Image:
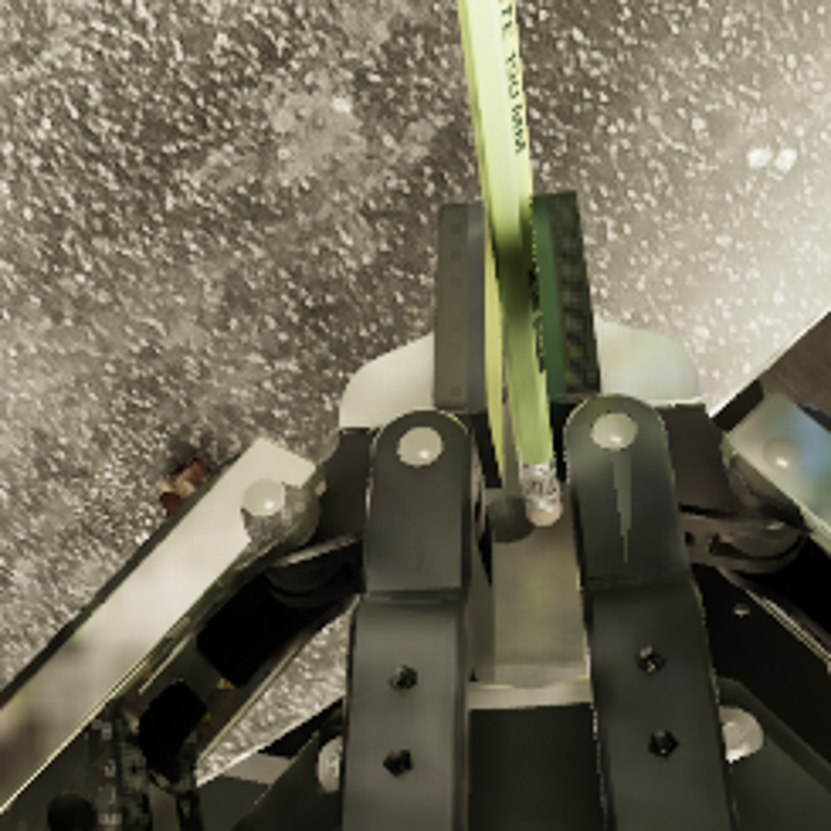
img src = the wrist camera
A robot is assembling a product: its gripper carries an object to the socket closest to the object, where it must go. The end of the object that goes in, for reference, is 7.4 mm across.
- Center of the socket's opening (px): (507, 519)
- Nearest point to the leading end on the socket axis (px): (505, 510)
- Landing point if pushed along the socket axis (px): (545, 521)
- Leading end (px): (543, 512)
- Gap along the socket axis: 3.1 mm
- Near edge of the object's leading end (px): (547, 526)
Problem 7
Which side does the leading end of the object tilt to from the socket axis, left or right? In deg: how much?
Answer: 4° left
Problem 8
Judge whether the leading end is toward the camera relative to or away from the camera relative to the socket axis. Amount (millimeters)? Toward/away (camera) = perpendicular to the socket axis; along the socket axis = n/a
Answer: 2.7 mm toward
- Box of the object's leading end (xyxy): [526, 499, 561, 526]
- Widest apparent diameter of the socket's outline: 61 px
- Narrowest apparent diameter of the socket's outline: 46 px
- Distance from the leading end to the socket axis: 7.7 mm
